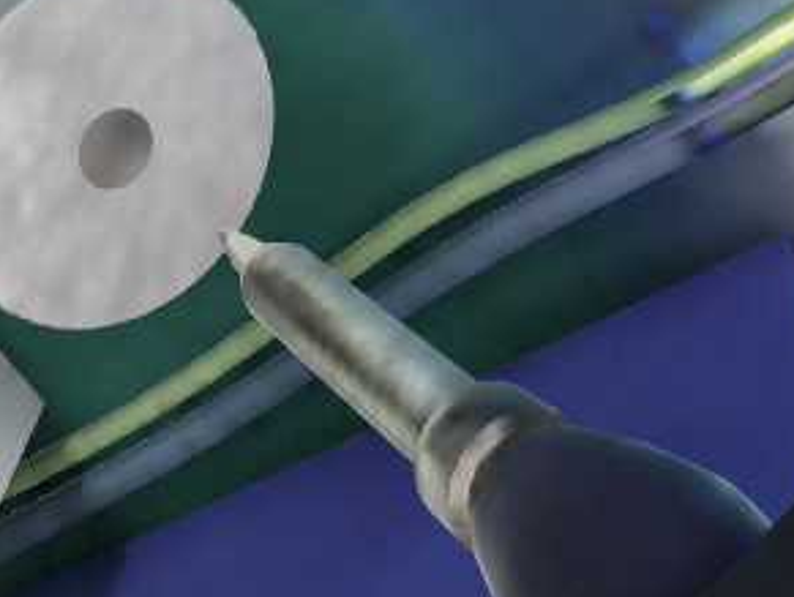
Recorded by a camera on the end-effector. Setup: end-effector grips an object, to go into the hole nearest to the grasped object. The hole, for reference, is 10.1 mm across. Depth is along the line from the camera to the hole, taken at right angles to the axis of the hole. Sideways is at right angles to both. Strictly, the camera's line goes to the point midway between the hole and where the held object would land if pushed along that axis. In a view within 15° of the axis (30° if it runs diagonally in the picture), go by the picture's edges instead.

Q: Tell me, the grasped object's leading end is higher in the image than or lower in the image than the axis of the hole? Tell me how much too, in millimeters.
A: 1.9 mm lower
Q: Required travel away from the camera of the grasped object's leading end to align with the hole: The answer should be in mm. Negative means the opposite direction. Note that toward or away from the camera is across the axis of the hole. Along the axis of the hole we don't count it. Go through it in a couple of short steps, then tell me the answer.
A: Leading end at (220, 231), hole at (115, 148)
Gap along the axis ≈ 25.6 mm
Pushed straight in, it lands at (104, 160)
Its miss has a component of 3.7 px closer to the camera
Scale that way ≈ 6.94 px/mm
Offset = 3.7 / 6.94 = 0.5 mm
Answer: 0.5
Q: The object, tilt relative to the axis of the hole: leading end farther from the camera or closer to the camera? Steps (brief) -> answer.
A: If it were straight, the object would be seen about 39° from end-on
It's seen about 28° from end-on
Its back end leans 39 - 28 = 11° closer to the camera, so its leading end points farther from the camera
Answer: Farther
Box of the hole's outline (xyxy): [77, 107, 153, 189]
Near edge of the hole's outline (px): (85, 130)
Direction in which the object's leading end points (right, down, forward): [-0.36, -0.18, 0.92]
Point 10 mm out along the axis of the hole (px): (158, 174)
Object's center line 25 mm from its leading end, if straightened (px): (357, 315)
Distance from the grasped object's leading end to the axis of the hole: 2.0 mm
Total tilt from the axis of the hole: 12°
